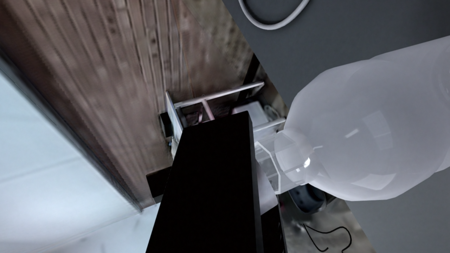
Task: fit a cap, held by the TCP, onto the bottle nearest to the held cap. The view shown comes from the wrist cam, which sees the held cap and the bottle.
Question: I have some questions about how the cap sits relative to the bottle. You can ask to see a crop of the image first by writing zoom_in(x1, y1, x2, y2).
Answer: zoom_in(170, 80, 310, 220)
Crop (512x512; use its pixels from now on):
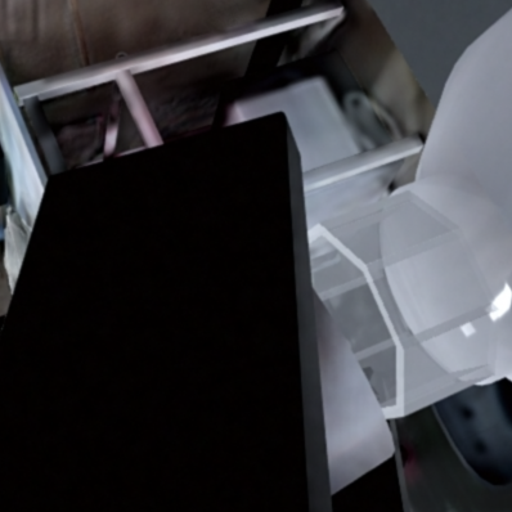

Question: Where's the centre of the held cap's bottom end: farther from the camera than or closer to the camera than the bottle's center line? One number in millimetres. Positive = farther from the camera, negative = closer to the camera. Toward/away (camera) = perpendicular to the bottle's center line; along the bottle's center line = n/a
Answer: -4

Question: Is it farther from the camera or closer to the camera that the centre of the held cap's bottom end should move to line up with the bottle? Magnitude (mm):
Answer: Farther, 4 mm

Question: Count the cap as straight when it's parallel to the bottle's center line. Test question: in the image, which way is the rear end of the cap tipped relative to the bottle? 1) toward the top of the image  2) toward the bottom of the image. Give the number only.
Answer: 2

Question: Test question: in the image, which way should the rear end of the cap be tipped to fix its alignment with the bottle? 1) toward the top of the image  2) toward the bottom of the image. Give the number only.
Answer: 1

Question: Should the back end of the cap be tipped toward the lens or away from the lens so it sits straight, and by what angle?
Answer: Toward the lens, 13°

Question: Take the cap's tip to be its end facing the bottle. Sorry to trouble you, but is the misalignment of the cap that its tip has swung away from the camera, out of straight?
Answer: No
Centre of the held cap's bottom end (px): (317, 334)
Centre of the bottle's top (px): (344, 323)
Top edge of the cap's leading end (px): (249, 220)
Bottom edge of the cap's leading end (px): (389, 455)
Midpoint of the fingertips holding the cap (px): (235, 305)
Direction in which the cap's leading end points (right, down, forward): [0.87, -0.48, 0.12]
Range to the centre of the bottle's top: 11.6 cm
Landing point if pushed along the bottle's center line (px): (357, 318)
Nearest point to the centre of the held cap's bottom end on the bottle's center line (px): (305, 339)
